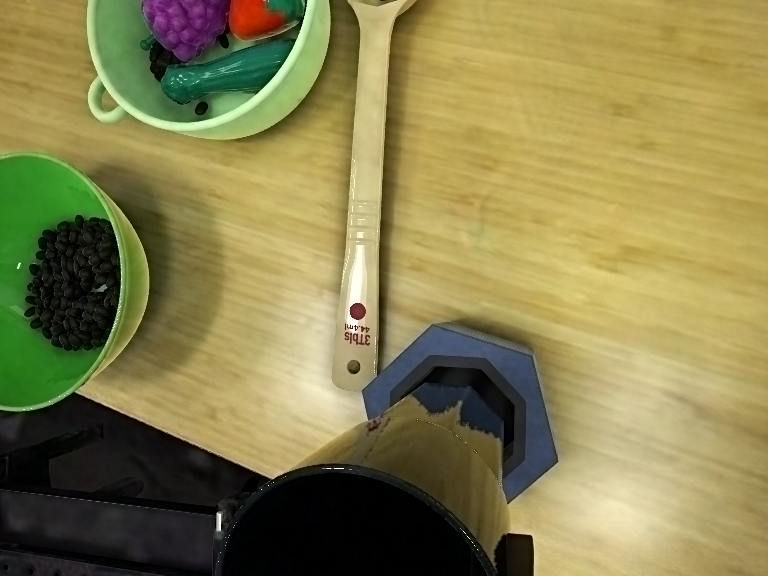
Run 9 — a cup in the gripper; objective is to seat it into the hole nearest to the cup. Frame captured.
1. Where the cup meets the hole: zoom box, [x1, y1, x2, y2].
[290, 266, 600, 576]
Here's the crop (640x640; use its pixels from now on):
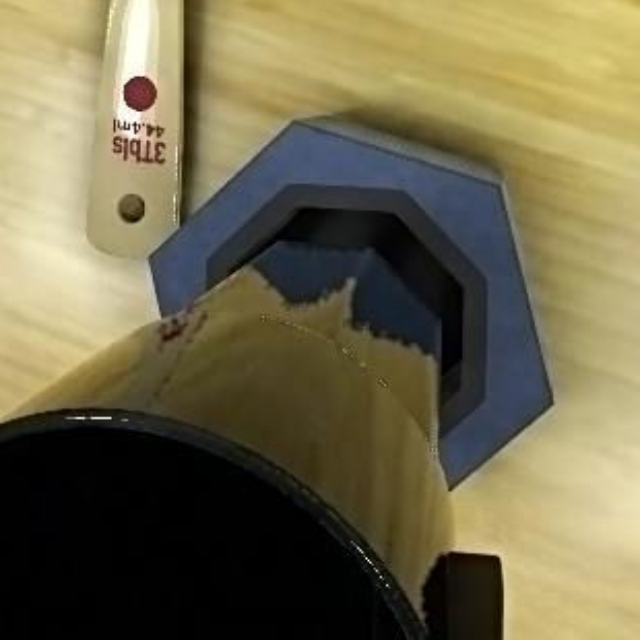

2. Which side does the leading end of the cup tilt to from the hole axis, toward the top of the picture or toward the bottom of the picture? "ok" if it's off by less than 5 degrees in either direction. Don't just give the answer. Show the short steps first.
Leading end at (325, 354)
50 mm back along its center line: (276, 446)
If it were straight, that would be at (283, 415)
The difference has a component of 32.2 px toward the bottom of the picture
At about 5.51 px/mm, that's 32.2 / 5.51 = 5.8 mm
Its rear end leans asin(5.8 / 50) = 7° that way, so its leading end points toward the top of the picture
Answer: up

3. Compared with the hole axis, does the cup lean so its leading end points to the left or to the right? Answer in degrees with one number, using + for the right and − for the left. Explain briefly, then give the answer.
Leading end at (325, 354)
50 mm back along its center line: (276, 446)
If it were straight, that would be at (283, 415)
The difference has a component of 7.6 px to the left
At about 5.39 px/mm, that's 7.6 / 5.39 = 1.4 mm
Its rear end leans asin(1.4 / 50) = 2° that way, so its leading end points to the right
Answer: 2
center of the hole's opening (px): (341, 327)
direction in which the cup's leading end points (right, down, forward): [0.29, -0.08, 0.95]
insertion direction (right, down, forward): [0.26, 0.03, 0.96]
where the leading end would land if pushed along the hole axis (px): (343, 327)
